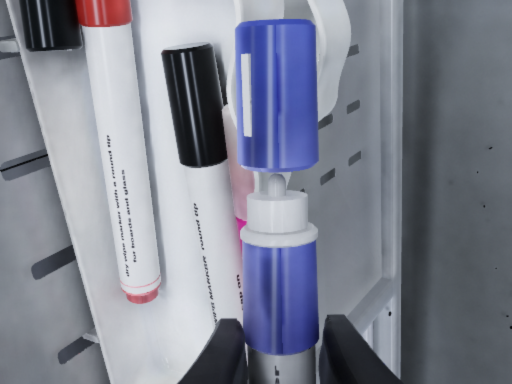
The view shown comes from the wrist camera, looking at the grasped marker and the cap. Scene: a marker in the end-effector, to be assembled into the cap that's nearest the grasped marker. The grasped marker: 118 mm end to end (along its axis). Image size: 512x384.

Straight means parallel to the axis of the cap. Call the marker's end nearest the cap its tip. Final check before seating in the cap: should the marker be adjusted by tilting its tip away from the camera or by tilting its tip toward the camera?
It should be adjusted by tilting its tip 4° toward the camera.

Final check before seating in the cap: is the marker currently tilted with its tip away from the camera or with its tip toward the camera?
It is tilted with its tip 4° away from the camera.

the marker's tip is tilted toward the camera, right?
no
